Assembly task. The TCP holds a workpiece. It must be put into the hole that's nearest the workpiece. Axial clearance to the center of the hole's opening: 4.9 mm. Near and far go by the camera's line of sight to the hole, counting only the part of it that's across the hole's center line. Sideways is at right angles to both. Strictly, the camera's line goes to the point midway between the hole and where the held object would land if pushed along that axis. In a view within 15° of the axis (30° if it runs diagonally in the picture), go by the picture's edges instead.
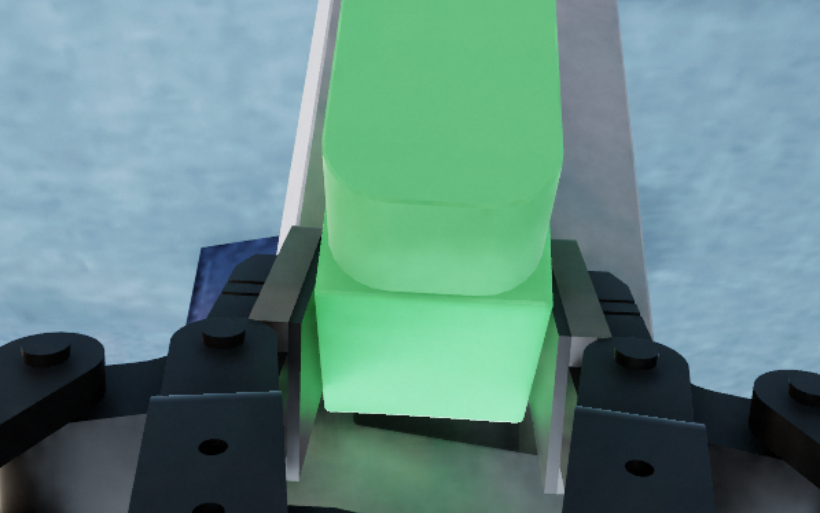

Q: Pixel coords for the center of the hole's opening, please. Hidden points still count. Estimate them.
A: (456, 270)
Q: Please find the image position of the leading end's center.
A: (432, 249)
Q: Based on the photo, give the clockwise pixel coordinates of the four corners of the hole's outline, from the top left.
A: (382, 117), (535, 152), (544, 456), (352, 425)
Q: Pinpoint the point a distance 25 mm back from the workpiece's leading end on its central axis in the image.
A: (440, 162)
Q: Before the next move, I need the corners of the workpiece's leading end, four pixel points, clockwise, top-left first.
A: (358, 109), (519, 119), (524, 425), (324, 414)
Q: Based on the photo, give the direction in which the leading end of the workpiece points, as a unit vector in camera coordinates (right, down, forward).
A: [-0.05, 0.63, 0.77]
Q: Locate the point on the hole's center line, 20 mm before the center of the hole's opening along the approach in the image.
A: (493, 210)
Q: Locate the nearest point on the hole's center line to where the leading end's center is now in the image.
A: (464, 256)
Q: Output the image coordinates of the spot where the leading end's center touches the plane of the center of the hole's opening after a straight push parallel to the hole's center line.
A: (424, 263)
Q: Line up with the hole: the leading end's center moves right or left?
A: right
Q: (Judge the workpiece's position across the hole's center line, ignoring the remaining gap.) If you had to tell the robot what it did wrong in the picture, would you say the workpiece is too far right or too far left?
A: I'd say it's too far left.
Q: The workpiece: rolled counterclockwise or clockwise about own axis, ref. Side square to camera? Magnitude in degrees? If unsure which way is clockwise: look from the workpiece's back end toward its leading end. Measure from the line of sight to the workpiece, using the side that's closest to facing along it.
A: 2° counterclockwise
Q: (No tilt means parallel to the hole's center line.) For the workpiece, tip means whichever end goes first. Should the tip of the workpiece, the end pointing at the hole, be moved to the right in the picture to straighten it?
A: No
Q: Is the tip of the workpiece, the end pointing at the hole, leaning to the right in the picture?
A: Yes
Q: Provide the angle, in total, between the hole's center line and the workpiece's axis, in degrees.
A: 14
